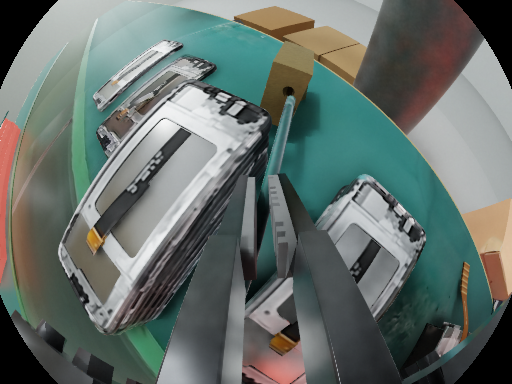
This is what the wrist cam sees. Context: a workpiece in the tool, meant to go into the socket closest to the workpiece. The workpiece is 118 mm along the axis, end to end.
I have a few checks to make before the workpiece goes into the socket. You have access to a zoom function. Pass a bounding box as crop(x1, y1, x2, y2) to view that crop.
crop(250, 70, 350, 170)
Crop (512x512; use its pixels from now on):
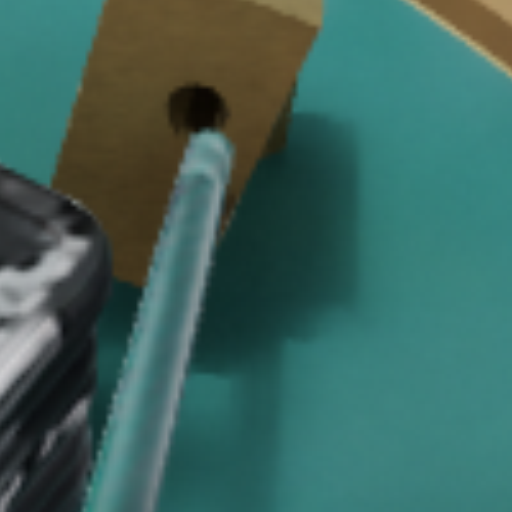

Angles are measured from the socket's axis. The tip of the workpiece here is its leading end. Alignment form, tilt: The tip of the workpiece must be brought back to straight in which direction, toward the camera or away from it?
The tip must be brought back 6.3° away from the camera.

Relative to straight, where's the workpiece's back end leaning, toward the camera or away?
It's leaning away from the camera.

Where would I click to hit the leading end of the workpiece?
(212, 148)

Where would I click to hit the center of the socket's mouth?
(198, 115)

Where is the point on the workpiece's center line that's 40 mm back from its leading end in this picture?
(150, 402)

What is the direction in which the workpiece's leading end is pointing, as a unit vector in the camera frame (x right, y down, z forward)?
[0.26, -0.89, 0.37]

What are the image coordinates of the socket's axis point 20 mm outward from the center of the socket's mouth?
(173, 203)

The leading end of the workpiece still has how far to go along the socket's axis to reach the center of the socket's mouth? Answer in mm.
4.3 mm

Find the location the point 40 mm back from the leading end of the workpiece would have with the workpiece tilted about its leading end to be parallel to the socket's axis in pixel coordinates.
(157, 372)

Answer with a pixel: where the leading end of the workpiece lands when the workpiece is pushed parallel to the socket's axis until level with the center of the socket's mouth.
(216, 131)
